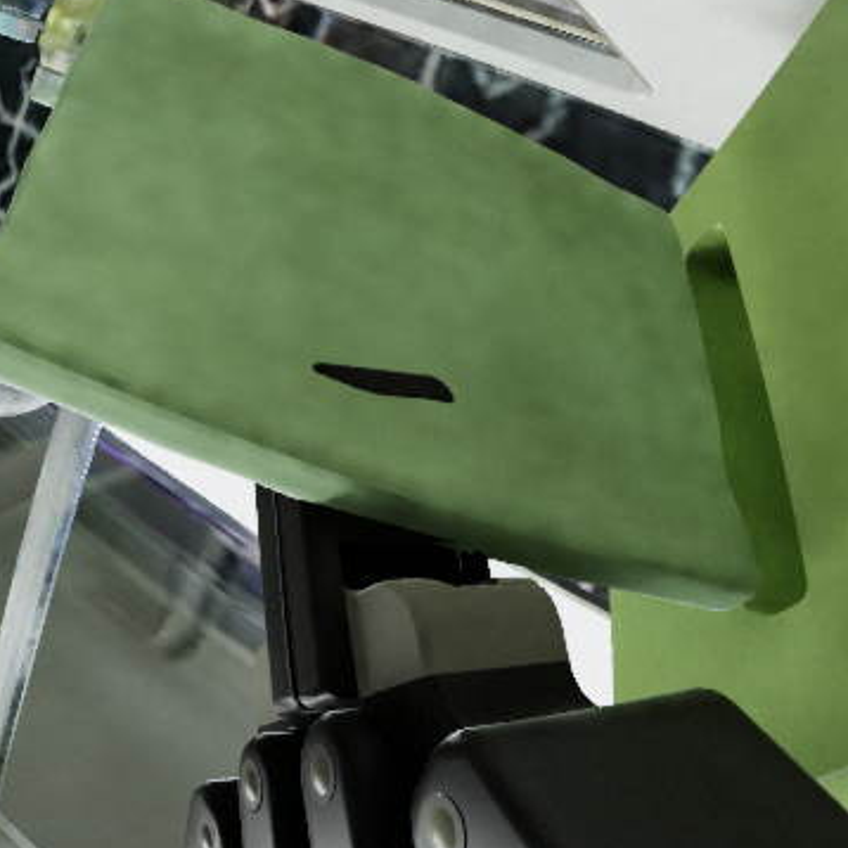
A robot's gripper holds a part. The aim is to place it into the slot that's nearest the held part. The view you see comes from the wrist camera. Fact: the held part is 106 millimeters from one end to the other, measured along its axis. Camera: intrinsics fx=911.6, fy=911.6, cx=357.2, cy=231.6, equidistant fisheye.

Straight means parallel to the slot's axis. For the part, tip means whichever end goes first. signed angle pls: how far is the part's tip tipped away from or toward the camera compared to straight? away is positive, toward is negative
+6°

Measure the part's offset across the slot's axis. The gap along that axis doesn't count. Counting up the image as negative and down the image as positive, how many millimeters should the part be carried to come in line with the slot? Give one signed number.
-0.7 mm

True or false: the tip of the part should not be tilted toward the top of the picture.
False

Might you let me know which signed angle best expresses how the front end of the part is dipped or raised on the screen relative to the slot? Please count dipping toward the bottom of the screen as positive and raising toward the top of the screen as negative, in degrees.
+2°
